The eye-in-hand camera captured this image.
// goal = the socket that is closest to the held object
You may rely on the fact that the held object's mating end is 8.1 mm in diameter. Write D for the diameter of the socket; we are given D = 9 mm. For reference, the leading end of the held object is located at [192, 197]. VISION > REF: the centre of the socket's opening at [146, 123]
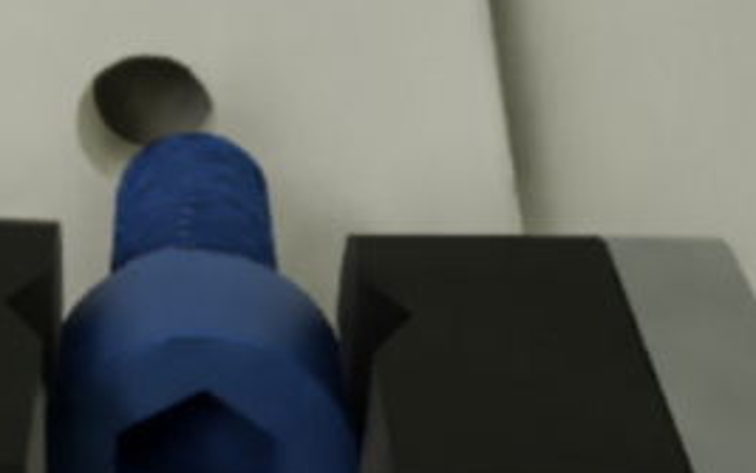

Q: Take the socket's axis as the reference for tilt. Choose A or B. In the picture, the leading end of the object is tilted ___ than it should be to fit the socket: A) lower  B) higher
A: B

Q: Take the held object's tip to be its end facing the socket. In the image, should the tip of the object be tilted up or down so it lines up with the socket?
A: down
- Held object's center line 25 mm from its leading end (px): [196, 440]
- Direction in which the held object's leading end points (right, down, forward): [0.04, -0.36, 0.93]
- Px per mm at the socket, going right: 15.2

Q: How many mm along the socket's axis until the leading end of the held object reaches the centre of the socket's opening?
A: Can't tell exactly from nearly end-on: about 15 to 28 mm. A look from the side would help.
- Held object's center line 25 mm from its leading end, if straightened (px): [183, 347]
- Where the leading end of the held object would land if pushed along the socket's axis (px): [196, 122]
